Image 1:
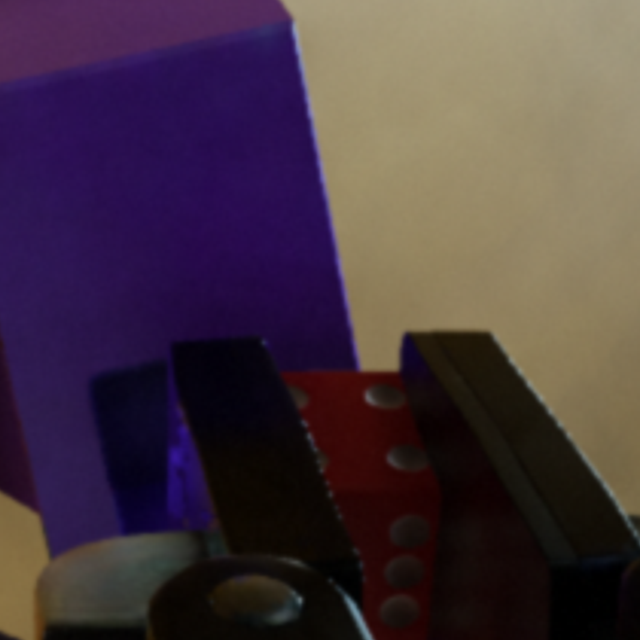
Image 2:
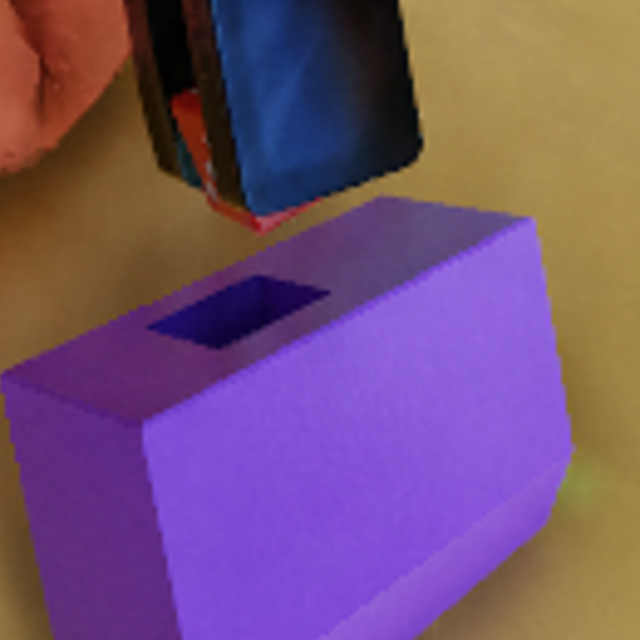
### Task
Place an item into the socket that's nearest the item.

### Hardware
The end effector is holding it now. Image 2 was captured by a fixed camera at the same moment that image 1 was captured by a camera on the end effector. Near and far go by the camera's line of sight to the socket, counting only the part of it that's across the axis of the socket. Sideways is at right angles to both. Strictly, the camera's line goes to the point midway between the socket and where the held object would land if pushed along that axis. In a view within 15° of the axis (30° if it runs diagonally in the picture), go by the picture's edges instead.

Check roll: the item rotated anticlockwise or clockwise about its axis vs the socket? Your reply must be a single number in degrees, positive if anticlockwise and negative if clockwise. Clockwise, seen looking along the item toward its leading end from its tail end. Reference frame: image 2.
-13

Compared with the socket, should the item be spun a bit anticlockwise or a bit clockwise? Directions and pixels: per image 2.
anticlockwise

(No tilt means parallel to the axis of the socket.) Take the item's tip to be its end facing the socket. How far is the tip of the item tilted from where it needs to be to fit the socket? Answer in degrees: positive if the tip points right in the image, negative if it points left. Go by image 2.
+11°

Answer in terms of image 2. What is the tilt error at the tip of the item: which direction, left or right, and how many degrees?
Right, 11°

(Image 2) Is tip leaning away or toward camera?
away

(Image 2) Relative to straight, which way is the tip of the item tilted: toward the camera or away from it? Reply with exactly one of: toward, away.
away

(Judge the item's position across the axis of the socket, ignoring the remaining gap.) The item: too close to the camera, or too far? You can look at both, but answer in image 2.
Too close

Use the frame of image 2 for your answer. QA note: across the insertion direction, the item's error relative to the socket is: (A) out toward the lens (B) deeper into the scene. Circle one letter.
A
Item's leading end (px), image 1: (314, 445)
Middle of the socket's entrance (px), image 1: (193, 440)
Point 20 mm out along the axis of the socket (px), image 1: (231, 558)
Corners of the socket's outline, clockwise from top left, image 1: (84, 375), (267, 336), (300, 503), (121, 541)
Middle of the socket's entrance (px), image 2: (238, 309)
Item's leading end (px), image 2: (292, 191)
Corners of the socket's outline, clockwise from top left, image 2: (142, 327), (255, 273), (334, 291), (219, 350)
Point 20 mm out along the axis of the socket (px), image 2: (207, 142)
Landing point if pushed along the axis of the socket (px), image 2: (313, 305)
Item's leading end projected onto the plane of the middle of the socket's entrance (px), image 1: (283, 372)
